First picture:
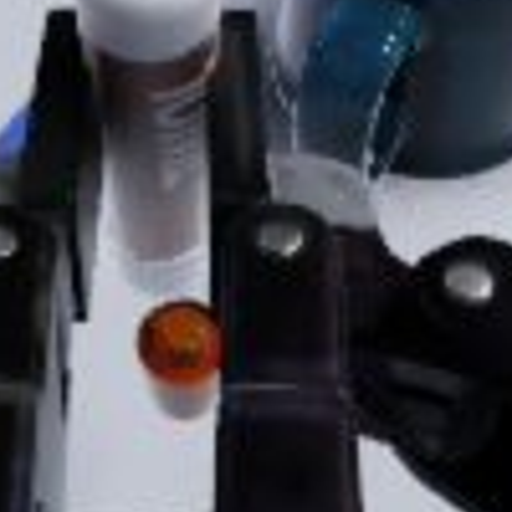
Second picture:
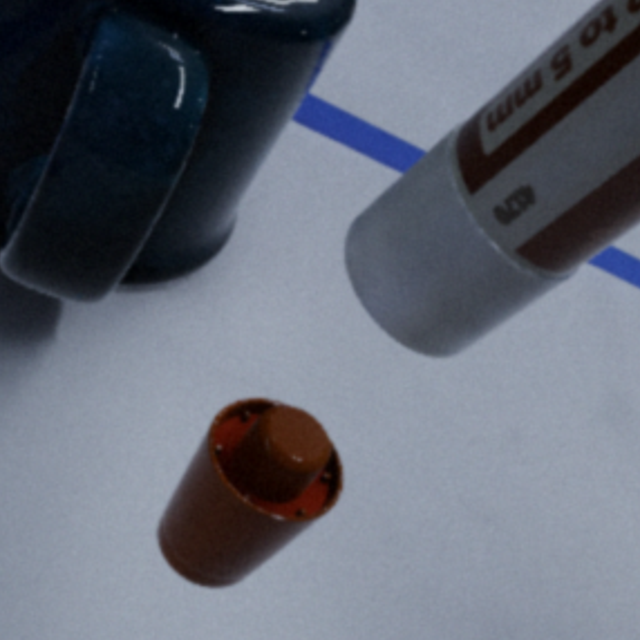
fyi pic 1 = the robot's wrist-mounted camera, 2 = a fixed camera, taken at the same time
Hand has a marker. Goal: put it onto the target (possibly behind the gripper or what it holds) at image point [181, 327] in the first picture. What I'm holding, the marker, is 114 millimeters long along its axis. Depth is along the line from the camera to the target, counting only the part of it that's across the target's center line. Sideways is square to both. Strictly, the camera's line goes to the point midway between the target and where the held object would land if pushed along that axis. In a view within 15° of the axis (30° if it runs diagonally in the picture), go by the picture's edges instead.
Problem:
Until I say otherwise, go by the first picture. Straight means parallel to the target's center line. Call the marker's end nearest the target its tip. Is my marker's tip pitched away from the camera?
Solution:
Yes.
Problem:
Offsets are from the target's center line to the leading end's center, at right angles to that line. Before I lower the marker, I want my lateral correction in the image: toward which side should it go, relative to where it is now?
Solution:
The right.
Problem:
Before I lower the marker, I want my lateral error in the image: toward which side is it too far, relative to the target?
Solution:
The left.
